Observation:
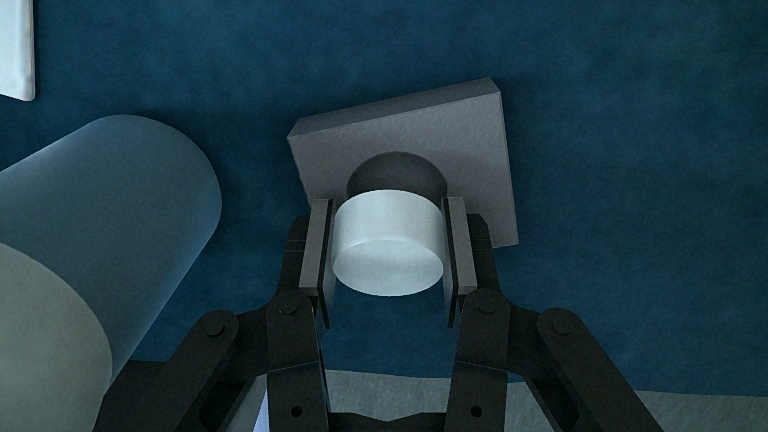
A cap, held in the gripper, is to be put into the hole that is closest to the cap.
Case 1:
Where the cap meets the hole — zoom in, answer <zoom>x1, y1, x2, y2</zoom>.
<zoom>280, 120, 470, 310</zoom>
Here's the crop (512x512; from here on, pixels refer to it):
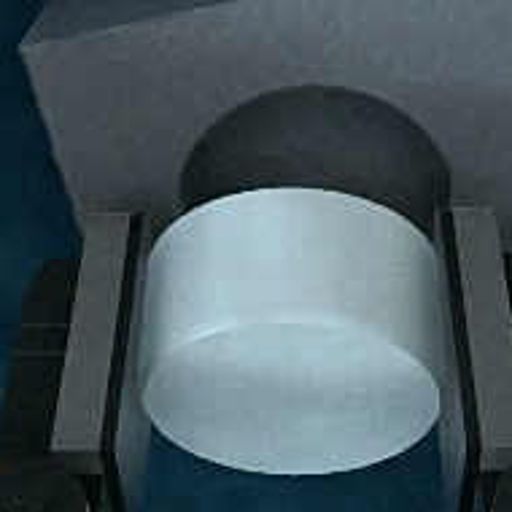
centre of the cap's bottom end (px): (293, 281)
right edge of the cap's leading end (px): (440, 284)
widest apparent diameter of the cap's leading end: 293 px
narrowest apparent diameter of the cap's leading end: 172 px
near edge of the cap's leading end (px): (297, 187)
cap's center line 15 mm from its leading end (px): (291, 386)
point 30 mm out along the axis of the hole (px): (312, 331)
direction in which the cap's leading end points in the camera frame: [0.02, -0.80, 0.60]
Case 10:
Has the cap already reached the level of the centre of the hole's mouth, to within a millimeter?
no
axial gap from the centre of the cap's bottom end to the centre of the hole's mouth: 1.9 cm
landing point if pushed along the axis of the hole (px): (297, 214)
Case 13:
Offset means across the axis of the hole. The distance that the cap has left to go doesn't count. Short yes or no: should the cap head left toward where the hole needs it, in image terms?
No
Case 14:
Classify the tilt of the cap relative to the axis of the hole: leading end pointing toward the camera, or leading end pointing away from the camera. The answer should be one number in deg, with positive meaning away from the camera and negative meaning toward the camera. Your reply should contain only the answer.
-26
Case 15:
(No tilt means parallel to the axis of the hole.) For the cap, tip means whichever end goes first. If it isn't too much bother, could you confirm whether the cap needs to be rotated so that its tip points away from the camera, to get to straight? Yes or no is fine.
Yes
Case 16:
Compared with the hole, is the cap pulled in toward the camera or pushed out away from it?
Pulled in
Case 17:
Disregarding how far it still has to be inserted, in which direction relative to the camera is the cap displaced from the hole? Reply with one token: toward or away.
toward
